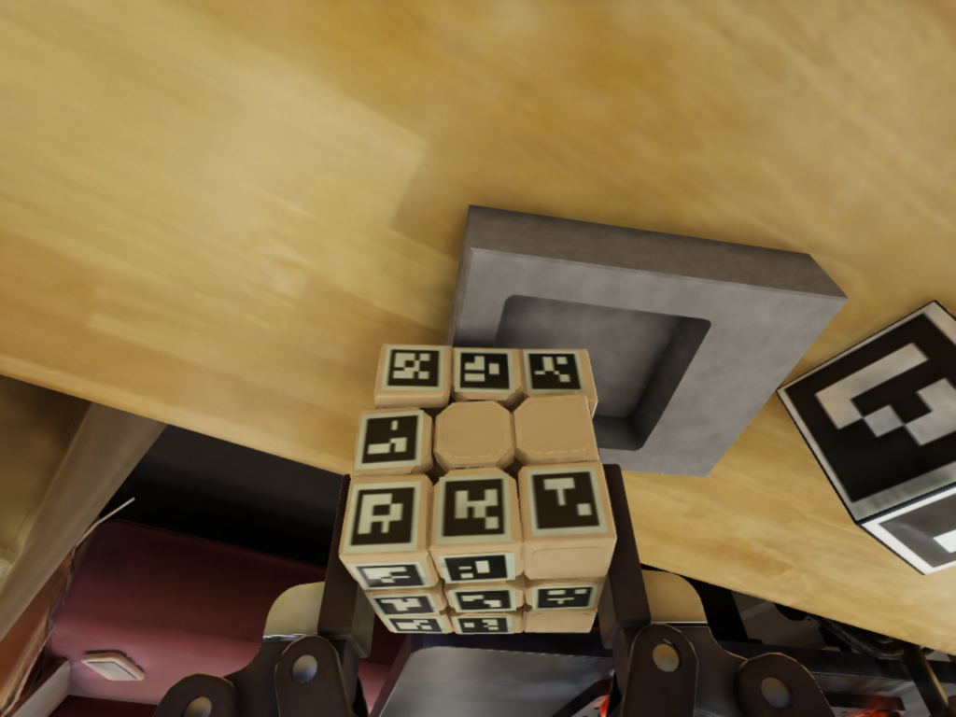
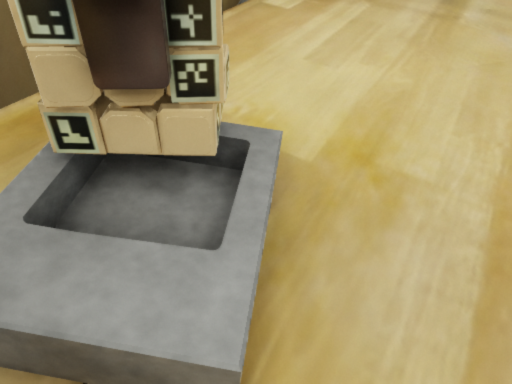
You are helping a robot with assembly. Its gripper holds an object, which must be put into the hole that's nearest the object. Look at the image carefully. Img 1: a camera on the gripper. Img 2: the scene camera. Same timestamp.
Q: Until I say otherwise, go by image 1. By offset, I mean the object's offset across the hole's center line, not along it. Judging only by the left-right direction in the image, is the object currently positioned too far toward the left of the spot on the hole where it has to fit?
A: Yes
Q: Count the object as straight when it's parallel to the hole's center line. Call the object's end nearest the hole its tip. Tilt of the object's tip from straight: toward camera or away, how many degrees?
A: Toward, 4°
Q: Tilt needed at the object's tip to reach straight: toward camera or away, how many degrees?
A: Away, 4°
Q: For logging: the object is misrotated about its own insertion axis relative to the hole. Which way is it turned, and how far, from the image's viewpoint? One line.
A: counterclockwise 7 degrees
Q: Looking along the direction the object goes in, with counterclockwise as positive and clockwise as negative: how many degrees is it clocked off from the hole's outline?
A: 7°
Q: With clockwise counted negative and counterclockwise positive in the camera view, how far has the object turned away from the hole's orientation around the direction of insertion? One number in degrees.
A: +7°
